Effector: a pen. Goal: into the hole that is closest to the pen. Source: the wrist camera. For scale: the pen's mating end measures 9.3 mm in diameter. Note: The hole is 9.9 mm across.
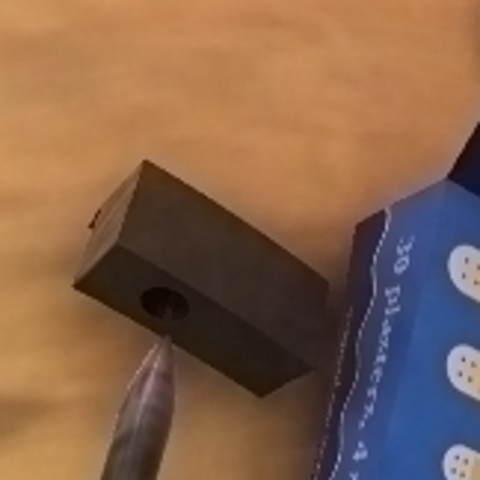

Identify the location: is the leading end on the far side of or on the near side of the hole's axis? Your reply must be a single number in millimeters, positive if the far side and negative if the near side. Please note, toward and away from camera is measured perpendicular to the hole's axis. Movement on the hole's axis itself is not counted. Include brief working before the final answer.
Leading end at [167, 337], hole at [165, 304]
Gap along the axis ≈ 8.7 mm
Pushed straight in, it lands at [175, 307]
Its miss has a component of 0.4 px to the far side
Scale that way ≈ 3.21 px/mm
Offset = 0.4 / 3.21 = 0.1 mm
Final answer: 0.1
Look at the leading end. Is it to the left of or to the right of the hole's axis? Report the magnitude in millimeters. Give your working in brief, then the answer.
Leading end at [167, 337], hole at [165, 304]
Gap along the axis ≈ 8.7 mm
Pushed straight in, it lands at [175, 307]
Its miss has a component of 11.2 px right
Scale that way ≈ 5.13 px/mm
Offset = 11.2 / 5.13 = 2.2 mm
Final answer: Right, 2.2 mm
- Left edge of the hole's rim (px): [140, 297]
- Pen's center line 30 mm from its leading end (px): [136, 451]
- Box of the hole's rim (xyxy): [140, 287, 189, 320]
